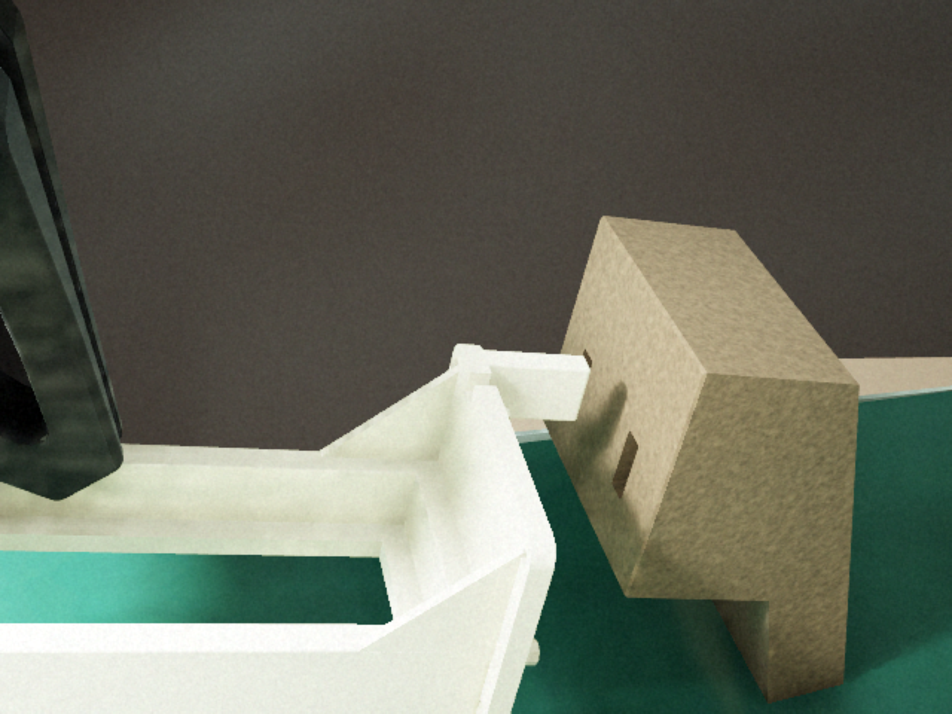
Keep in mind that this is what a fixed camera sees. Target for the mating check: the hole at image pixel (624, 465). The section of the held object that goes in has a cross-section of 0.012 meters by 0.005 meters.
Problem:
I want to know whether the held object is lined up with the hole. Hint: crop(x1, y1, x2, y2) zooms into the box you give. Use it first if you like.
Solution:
crop(360, 210, 760, 610)
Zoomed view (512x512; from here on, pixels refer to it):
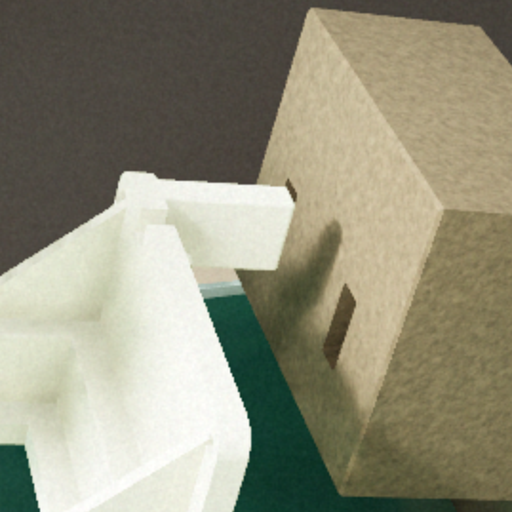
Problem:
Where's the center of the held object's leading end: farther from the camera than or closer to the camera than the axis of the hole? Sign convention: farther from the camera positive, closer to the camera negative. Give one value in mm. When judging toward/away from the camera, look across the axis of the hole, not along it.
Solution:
0
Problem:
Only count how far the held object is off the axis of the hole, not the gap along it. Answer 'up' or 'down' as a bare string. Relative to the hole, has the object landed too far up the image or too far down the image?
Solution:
up
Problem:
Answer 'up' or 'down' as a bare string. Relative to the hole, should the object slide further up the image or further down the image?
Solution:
down
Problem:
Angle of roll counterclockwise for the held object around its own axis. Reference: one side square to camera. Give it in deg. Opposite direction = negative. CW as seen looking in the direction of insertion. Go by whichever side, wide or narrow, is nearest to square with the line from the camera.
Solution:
-34
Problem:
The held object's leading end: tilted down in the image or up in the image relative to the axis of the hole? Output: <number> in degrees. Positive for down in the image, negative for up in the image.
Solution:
-1
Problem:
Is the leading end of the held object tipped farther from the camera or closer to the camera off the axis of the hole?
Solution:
Closer
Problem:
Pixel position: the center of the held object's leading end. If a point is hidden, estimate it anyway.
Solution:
(282, 229)
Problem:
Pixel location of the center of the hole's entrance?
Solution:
(339, 326)
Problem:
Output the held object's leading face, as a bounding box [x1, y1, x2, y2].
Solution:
[268, 185, 296, 272]
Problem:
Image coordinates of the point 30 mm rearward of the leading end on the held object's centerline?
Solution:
(84, 218)
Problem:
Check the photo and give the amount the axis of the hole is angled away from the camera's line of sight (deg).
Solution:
66°
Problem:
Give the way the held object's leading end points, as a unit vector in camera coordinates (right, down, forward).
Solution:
[0.96, 0.06, 0.28]
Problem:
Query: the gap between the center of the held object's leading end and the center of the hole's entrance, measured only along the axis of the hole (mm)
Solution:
10 mm
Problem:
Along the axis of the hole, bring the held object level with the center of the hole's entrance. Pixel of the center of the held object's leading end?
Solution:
(344, 233)
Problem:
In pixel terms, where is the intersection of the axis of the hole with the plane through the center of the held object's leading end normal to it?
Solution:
(276, 323)
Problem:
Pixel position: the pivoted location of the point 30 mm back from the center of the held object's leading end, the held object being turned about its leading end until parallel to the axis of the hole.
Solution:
(85, 215)
